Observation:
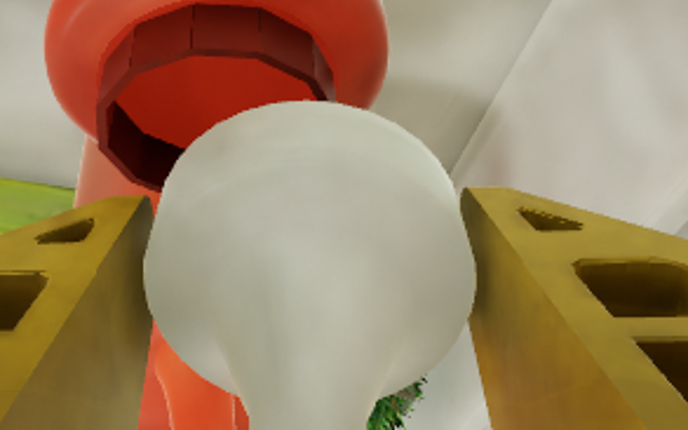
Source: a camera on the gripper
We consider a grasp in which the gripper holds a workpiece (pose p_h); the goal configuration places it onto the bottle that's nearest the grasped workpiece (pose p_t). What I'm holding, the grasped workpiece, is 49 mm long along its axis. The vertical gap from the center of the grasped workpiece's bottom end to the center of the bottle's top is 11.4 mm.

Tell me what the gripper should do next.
Swing the workpiece's rear end 4.9° right and 17.5° away from the camera, pivoting on its leading end. Move the workpiece 12.1 mm left and 5.4 mm towards the camera. Then slide it straight on.

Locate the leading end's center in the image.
(307, 224)

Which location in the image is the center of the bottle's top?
(217, 134)

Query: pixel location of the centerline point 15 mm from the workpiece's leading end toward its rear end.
(307, 314)

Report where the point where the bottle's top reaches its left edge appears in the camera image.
(95, 140)

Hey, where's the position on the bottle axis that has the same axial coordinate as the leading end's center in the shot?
(216, 205)

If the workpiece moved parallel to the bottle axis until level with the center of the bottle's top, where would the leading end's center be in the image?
(301, 154)

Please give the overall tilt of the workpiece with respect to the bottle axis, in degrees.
18.2
